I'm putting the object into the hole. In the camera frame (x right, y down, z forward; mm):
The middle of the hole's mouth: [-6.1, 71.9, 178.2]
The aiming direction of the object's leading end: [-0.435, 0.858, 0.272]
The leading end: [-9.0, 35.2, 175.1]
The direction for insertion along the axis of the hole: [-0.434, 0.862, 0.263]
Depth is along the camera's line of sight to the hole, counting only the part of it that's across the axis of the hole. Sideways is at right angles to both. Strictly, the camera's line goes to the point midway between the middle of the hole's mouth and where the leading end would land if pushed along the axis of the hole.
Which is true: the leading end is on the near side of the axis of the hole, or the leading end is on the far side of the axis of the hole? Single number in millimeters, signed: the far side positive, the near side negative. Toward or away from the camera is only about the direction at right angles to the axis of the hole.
+3

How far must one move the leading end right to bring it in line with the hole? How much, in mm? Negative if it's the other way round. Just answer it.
+20

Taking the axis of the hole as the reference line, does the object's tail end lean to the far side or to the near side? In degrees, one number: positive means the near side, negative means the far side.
0
